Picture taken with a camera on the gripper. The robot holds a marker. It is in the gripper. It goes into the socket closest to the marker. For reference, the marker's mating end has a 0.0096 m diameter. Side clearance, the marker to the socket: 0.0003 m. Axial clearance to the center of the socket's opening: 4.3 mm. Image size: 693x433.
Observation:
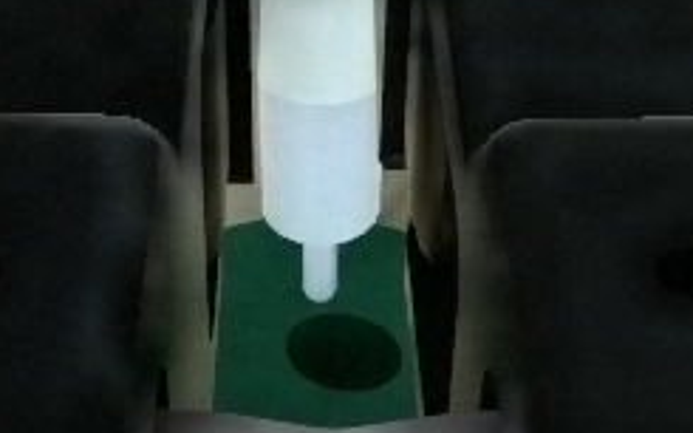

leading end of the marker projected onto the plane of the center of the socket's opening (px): [313, 335]
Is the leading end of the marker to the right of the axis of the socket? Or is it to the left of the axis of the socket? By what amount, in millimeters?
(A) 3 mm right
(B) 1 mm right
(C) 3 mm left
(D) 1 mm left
C
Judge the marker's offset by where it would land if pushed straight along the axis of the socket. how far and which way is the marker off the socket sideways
3 mm left
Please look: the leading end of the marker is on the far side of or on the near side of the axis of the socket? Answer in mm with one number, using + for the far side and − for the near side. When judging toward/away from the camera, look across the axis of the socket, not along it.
1
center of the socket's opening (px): [343, 351]
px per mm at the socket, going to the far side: 7.5
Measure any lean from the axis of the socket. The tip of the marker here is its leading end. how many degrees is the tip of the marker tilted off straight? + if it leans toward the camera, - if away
-5.6°
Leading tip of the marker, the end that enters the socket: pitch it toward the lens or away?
Toward the lens
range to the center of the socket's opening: 15.8 cm
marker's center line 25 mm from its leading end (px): [321, 62]
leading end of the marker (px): [320, 298]
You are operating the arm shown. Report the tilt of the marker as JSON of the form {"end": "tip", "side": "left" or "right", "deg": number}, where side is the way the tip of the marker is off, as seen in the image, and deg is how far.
{"end": "tip", "side": "right", "deg": 6.6}
